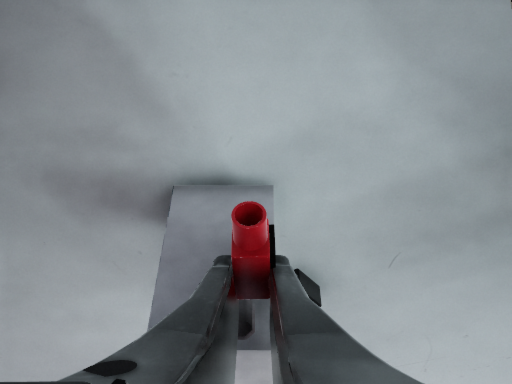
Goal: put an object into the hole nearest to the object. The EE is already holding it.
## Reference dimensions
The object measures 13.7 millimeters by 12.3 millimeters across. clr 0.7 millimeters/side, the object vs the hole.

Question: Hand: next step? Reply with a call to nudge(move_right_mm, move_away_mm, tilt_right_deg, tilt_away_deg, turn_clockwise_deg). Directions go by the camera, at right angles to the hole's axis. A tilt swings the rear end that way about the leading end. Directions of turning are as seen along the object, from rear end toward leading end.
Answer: nudge(-8.4, -1.5, 1, 1, 1)

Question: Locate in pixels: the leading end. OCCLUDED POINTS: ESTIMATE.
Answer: (255, 279)

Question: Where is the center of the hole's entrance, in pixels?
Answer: (232, 315)

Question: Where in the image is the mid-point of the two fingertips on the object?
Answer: (255, 248)

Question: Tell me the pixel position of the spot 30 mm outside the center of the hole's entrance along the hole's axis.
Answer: (227, 268)

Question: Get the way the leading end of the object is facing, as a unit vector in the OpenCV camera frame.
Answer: [0.03, 0.66, 0.75]

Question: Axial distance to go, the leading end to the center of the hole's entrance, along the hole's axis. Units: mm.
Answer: 19.9 mm

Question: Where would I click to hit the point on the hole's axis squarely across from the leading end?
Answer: (229, 286)

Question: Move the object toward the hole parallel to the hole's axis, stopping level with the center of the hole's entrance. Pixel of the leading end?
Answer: (256, 309)

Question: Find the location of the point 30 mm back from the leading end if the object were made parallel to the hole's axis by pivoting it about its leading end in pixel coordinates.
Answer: (254, 220)
